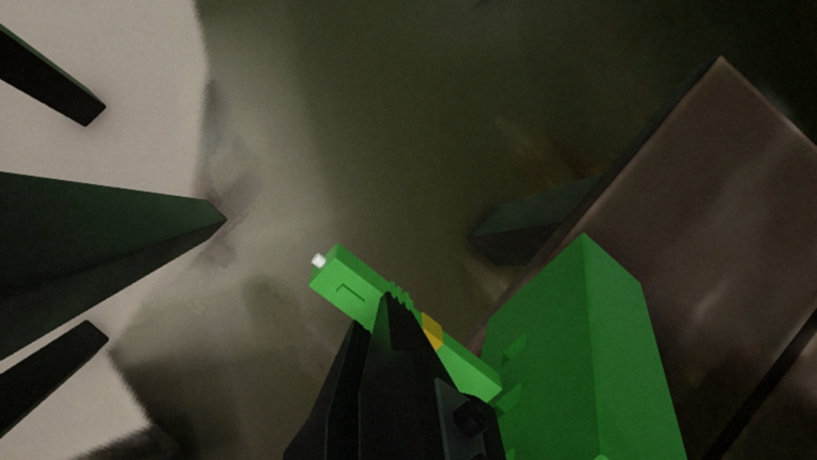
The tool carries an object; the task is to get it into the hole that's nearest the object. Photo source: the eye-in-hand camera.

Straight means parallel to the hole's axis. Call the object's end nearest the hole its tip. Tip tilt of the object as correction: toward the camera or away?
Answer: As correction, the tip should be tilted 13° toward the camera.
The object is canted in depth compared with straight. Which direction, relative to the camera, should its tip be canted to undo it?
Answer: Toward the camera
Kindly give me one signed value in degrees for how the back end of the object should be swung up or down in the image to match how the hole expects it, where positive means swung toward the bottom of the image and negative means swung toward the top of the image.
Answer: -3°
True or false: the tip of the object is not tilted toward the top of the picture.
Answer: False
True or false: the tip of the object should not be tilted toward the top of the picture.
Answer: True
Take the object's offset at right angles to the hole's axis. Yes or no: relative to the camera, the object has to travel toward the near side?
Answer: Yes
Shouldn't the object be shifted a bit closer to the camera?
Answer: Yes
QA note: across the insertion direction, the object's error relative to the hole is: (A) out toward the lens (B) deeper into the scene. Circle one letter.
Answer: B
